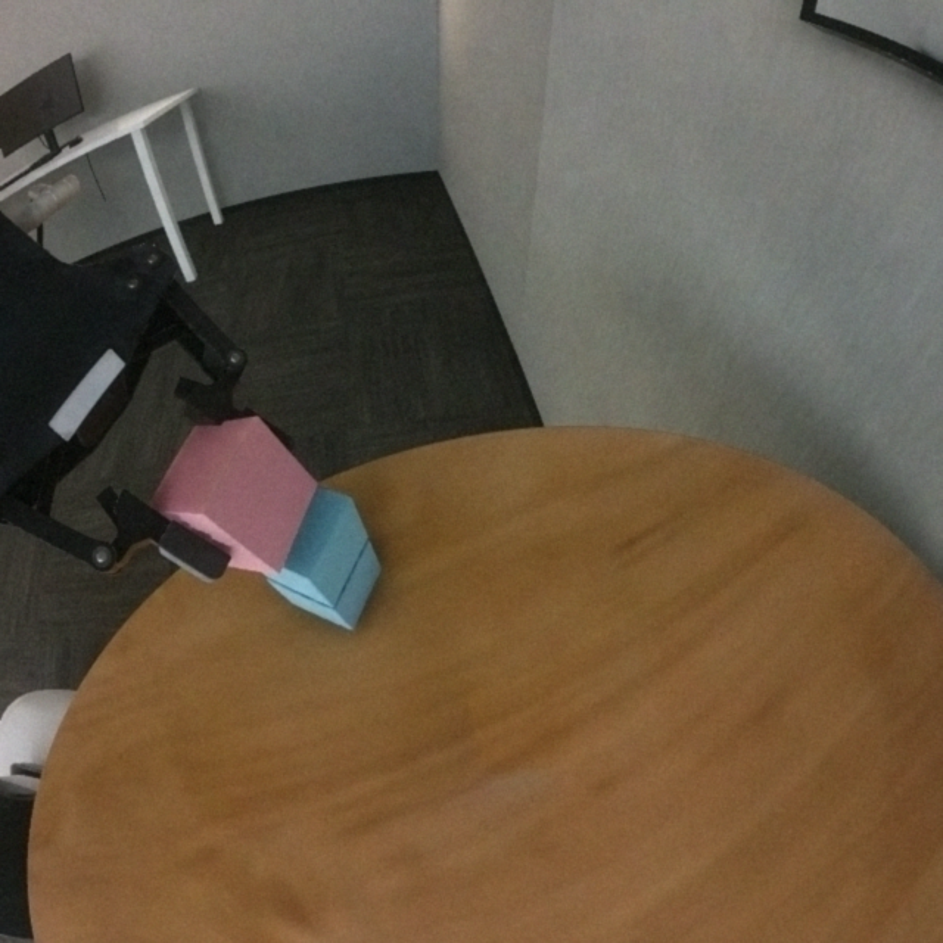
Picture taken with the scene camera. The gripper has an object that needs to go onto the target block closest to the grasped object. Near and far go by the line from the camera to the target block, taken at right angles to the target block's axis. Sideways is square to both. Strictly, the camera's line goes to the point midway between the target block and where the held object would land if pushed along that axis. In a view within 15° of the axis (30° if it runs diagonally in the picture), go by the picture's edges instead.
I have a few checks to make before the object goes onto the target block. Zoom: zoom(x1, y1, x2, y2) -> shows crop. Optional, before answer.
zoom(170, 420, 460, 710)
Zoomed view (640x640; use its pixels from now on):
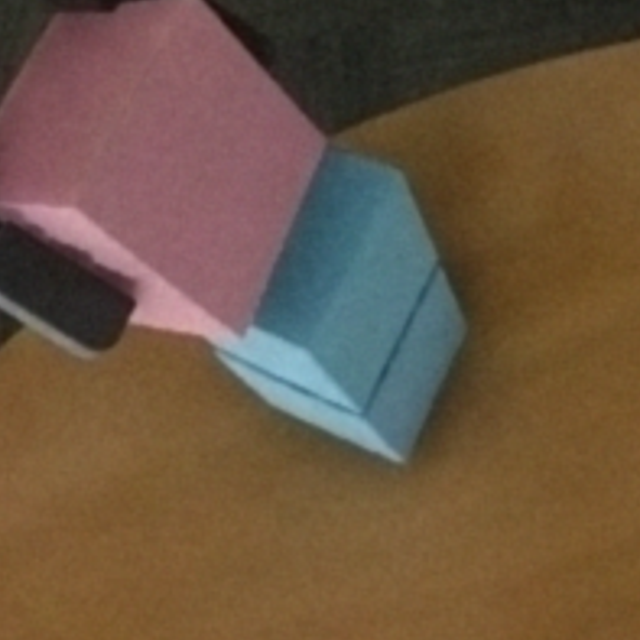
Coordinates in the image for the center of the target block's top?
(266, 220)
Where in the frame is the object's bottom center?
(210, 232)
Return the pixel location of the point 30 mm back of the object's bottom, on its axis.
(61, 97)
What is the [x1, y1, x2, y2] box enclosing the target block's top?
[134, 105, 404, 353]
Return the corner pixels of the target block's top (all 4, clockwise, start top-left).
(236, 105), (404, 168), (304, 353), (134, 271)
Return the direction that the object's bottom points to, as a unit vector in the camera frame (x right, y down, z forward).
[0.31, 0.59, 0.74]
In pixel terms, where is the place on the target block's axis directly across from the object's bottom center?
(249, 197)
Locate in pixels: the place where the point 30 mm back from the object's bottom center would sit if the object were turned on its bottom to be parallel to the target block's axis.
(117, 112)
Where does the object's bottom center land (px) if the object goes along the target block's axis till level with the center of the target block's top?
(228, 254)
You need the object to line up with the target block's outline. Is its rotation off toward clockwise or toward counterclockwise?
It's off toward counterclockwise.
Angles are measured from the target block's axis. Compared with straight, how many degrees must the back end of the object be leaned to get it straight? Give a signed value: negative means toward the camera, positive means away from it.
-18°
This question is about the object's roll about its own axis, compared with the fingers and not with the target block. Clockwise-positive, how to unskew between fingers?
+8°
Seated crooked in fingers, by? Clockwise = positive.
-8°
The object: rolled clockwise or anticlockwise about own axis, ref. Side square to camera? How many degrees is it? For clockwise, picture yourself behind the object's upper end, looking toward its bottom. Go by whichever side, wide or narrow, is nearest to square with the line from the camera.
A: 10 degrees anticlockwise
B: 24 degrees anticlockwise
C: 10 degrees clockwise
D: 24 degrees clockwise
B
